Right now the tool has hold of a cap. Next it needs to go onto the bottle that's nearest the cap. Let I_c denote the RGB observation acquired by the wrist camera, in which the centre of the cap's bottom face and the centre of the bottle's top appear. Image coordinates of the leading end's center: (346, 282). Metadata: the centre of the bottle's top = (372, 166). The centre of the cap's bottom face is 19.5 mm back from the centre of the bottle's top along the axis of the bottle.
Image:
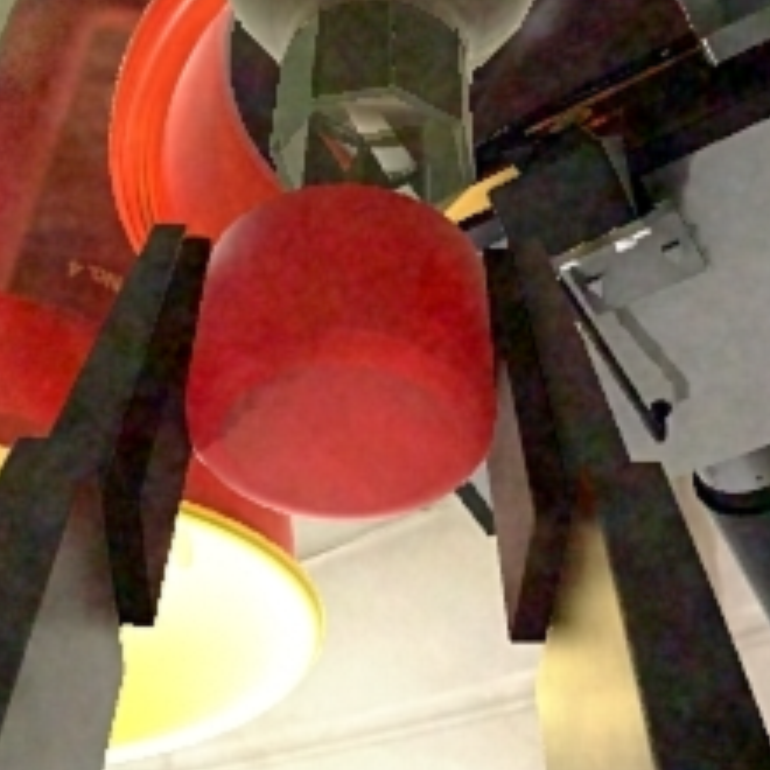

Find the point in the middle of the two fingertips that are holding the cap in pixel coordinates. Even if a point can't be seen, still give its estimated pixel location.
(345, 296)
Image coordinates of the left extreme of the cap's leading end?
(211, 278)
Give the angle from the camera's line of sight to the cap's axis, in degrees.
43
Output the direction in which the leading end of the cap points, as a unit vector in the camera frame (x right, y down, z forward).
[0.05, -0.73, 0.68]
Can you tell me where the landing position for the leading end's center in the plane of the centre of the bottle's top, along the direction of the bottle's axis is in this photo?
(351, 167)
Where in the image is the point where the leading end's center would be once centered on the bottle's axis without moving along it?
(370, 281)
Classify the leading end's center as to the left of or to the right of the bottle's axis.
left
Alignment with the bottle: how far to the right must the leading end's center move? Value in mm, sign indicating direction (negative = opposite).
2.7
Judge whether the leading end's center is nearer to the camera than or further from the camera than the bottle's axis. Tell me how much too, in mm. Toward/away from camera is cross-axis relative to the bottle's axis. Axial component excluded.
0.3 mm further
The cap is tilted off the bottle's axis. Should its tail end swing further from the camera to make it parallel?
yes
